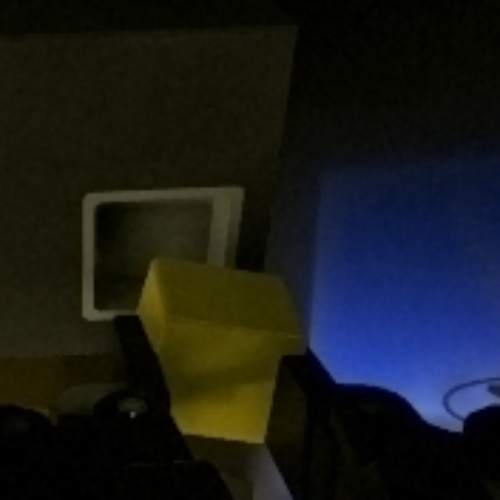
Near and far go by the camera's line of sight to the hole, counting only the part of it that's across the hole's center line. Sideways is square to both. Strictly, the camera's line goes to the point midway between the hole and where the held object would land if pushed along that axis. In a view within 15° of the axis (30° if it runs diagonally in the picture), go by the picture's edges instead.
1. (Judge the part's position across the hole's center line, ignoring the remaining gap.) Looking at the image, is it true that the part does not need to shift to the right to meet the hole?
Yes
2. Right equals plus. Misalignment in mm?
3.8 mm
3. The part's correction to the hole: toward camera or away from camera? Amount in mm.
Toward camera, 11.2 mm.
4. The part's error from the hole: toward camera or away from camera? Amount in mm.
Away from camera, 11.2 mm.
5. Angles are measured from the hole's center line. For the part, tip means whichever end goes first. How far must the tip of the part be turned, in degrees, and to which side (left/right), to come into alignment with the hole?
3 degrees, left
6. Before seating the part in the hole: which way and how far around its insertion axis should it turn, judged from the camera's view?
counterclockwise 11°
